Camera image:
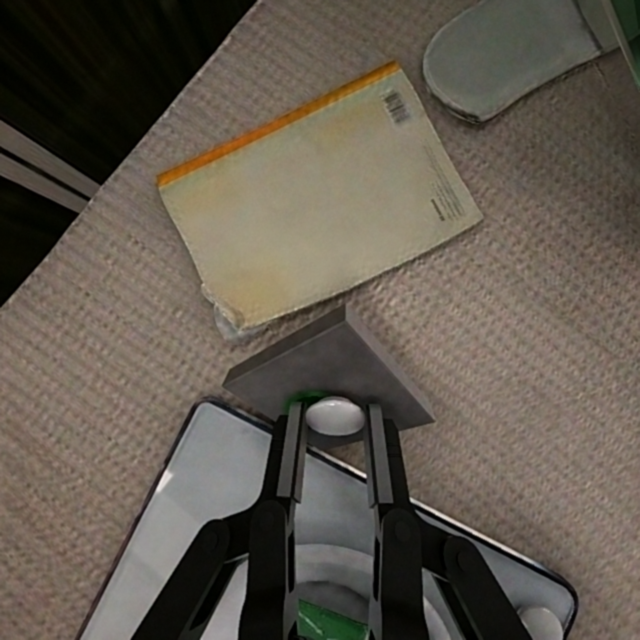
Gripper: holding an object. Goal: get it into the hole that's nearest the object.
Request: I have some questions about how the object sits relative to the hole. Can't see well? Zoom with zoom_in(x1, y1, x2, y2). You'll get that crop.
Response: zoom_in(260, 300, 430, 470)
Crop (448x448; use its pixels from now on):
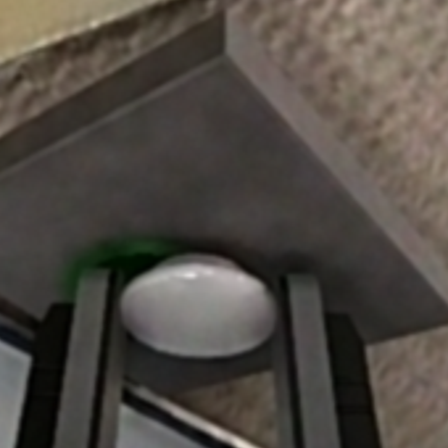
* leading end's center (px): [198, 283]
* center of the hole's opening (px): [154, 297]
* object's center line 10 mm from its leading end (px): [197, 333]
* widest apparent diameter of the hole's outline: 147 px
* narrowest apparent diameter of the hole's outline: 79 px
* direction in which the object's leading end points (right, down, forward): [0.06, -0.63, 0.78]
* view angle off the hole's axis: 60°
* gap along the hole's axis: 2.9 mm
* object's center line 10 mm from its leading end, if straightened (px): [196, 333]
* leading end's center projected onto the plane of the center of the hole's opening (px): [199, 269]
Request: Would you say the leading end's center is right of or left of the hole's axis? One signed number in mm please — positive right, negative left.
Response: 8.5
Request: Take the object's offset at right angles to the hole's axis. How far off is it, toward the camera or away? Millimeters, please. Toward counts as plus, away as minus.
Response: +11.5 mm
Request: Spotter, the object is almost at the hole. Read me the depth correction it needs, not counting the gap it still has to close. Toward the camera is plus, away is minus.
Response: -11.5 mm
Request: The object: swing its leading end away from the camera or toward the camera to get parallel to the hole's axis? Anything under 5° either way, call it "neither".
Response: neither
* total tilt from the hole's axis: 2°
